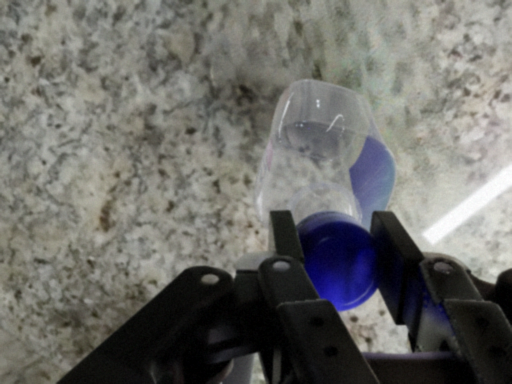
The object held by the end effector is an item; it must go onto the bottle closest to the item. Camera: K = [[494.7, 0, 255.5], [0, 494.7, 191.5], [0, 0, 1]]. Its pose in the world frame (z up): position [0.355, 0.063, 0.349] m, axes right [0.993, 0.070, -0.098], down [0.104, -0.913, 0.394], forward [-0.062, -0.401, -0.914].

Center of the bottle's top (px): (324, 239)
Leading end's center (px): (328, 252)
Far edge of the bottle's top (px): (326, 267)
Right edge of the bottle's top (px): (357, 238)
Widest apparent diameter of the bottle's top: 65 px
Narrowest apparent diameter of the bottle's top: 57 px
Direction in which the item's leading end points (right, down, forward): [-0.04, -0.15, 0.99]
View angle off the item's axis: 19°
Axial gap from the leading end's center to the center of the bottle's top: 19 mm
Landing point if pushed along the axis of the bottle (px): (326, 227)
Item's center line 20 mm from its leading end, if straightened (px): (330, 285)

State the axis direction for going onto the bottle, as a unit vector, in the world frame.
[0.00, 0.00, -1.00]

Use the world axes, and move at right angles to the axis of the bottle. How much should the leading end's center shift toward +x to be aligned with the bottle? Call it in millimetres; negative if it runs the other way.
0

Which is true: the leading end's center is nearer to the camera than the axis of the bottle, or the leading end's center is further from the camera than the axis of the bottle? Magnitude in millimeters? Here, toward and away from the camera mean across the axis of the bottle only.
Nearer, 5 mm

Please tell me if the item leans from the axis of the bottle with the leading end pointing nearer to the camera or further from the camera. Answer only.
Further

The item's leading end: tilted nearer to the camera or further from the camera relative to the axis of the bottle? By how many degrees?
Further, 14°

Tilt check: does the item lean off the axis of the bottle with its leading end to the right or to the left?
Left

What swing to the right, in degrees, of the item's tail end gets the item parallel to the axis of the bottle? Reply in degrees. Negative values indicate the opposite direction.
-9

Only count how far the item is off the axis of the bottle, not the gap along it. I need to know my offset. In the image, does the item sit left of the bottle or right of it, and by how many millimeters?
Right of it, 1 mm

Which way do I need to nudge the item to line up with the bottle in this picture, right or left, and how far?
Left, 1 mm
